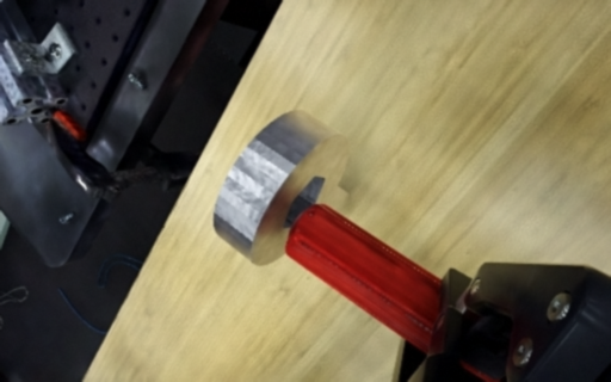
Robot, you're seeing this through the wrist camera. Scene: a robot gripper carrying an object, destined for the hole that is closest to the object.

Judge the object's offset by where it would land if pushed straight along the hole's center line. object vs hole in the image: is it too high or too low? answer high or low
low
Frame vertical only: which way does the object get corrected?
Toward the top
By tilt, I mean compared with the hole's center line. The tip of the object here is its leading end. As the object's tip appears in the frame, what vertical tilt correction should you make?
Tip tilted up
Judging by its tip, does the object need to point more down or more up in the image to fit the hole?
up
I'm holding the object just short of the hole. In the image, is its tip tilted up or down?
Down
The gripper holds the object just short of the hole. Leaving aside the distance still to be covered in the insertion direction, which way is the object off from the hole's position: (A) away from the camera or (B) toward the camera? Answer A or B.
B
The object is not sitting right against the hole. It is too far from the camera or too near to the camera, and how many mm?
Too near to the camera, by 3 mm.
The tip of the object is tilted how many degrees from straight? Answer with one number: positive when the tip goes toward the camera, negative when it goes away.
+2°
